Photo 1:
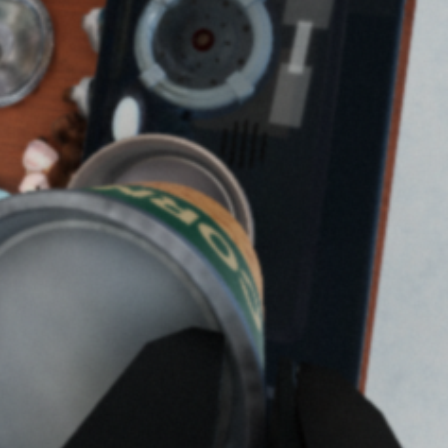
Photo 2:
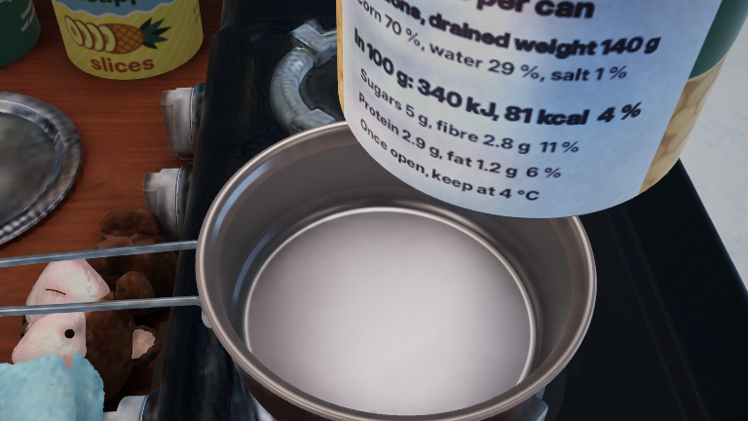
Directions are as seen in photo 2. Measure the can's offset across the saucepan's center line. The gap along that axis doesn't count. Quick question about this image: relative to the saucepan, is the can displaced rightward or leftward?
It's displaced rightward.
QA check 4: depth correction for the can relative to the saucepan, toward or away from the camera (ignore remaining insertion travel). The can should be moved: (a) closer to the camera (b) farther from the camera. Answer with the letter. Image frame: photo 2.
b
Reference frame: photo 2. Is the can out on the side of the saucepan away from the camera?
No
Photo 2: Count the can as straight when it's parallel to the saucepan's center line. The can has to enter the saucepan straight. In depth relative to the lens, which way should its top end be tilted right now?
Away from the lens
